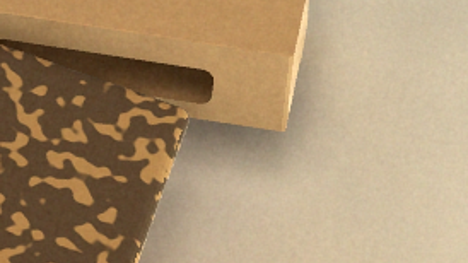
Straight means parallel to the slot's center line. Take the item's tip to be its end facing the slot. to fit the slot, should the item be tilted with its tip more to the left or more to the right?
left
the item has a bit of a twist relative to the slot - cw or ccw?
cw
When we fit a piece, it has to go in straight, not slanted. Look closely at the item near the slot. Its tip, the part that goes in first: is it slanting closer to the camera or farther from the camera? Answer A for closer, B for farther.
A
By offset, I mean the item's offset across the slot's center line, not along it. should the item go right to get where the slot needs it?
yes
